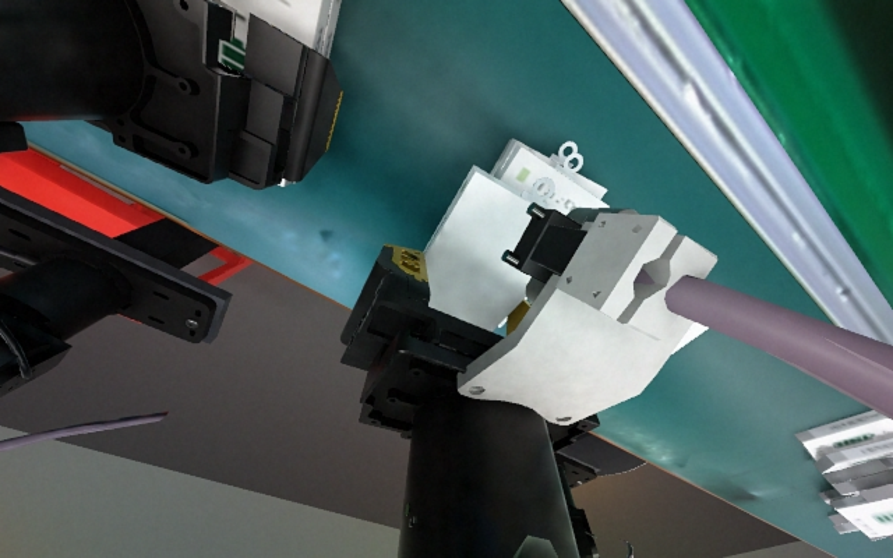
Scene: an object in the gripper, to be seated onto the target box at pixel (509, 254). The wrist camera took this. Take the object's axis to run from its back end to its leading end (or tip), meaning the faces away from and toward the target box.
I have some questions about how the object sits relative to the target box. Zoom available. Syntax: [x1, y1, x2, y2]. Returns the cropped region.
[250, 30, 680, 460]
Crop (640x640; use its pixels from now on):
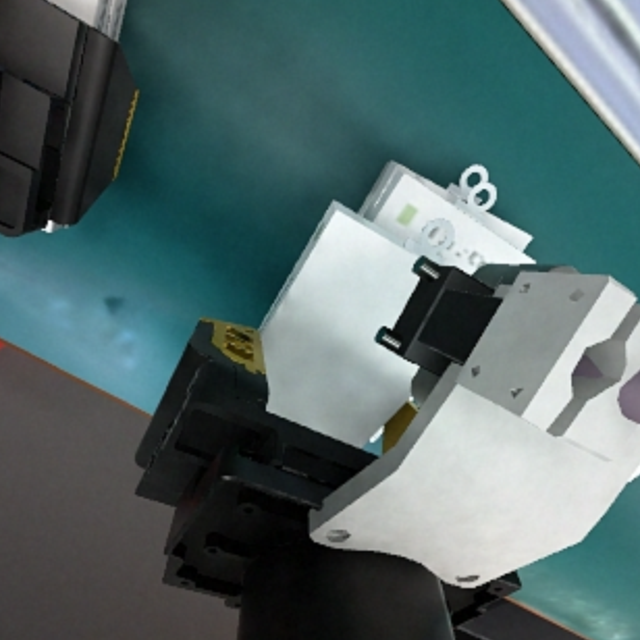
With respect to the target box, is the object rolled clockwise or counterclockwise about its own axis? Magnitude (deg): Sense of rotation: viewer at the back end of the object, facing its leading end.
0.7 degrees counterclockwise
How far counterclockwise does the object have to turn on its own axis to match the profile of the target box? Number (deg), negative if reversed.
-0.7
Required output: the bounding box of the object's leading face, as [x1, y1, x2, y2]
[204, 199, 487, 465]
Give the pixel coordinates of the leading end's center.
(329, 364)
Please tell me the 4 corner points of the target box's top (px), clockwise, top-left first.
(404, 170), (538, 262), (373, 443), (261, 392)
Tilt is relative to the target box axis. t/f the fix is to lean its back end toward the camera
true
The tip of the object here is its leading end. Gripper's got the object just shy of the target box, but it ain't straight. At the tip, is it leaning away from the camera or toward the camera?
Toward
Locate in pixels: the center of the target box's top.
(386, 334)
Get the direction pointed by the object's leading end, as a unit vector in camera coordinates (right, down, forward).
[0.00, -0.61, 0.79]
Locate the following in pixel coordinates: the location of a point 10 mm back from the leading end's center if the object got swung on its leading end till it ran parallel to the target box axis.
(330, 375)
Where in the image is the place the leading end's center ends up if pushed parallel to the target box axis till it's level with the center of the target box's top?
(326, 343)
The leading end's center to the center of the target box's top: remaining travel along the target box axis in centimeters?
2.13 cm
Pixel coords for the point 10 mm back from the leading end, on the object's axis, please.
(330, 376)
